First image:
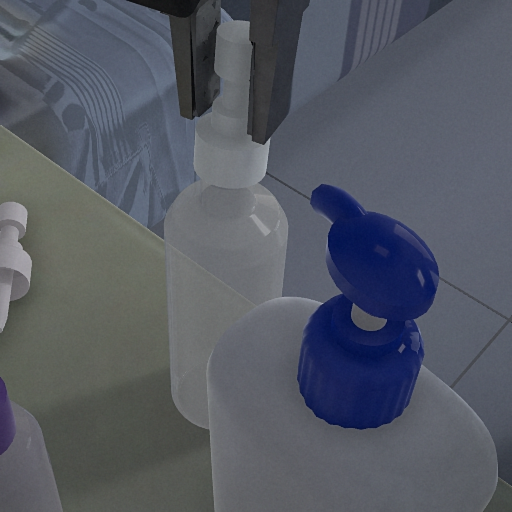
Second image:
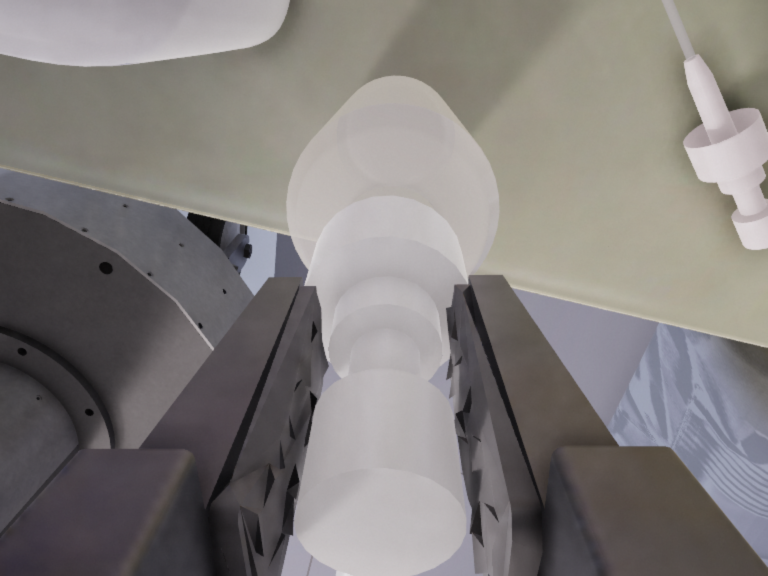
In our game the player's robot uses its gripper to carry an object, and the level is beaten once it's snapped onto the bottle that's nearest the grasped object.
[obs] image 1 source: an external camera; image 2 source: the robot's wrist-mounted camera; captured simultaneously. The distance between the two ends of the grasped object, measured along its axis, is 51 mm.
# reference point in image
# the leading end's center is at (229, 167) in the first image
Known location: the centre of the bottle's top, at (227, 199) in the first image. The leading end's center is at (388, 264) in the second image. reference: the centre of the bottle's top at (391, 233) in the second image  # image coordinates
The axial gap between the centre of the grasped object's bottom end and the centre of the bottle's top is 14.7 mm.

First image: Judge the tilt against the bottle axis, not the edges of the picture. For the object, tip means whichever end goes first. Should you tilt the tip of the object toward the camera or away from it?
away
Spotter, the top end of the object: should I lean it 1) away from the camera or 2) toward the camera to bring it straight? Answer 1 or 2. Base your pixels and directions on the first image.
2
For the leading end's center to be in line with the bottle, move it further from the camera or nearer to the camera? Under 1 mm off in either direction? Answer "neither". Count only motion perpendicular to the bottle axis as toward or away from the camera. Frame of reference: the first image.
neither
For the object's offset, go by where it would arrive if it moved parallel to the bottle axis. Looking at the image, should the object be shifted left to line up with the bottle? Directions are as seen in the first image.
Yes
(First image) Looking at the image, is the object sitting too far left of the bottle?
No
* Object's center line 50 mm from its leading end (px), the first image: (246, 31)
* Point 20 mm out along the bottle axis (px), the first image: (228, 156)
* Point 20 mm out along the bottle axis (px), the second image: (389, 272)
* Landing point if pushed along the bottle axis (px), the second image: (389, 236)
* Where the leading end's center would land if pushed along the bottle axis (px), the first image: (228, 199)
